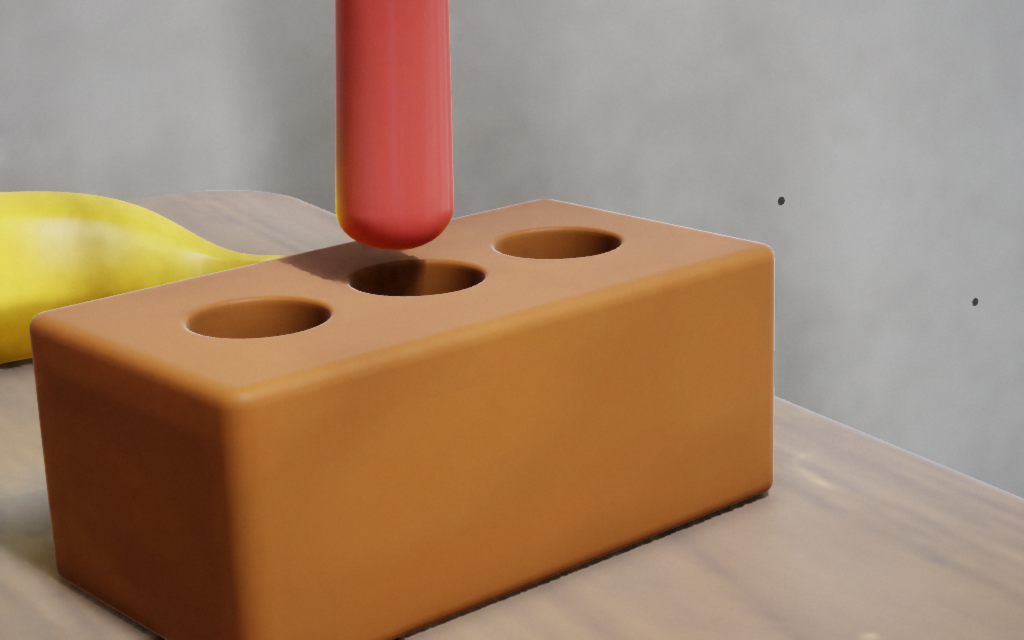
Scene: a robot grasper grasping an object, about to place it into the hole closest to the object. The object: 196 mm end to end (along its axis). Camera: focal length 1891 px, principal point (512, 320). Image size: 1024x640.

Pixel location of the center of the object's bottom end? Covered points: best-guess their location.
(395, 248)
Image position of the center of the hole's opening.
(417, 278)
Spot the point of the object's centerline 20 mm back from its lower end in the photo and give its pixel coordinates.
(389, 112)
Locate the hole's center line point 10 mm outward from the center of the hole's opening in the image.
(414, 211)
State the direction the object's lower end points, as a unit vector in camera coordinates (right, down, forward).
[0.03, 0.99, 0.16]
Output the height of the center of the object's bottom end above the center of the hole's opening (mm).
4 mm
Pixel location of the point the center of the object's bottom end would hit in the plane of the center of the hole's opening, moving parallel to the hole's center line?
(396, 277)
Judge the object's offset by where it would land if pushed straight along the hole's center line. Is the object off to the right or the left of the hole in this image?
The left
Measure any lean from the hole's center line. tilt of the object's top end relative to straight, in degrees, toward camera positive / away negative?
-6°
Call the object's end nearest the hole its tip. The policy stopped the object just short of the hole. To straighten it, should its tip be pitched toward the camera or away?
Its tip should be pitched away from the camera.
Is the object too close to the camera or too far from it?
Too far
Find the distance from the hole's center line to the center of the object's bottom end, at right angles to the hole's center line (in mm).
3 mm
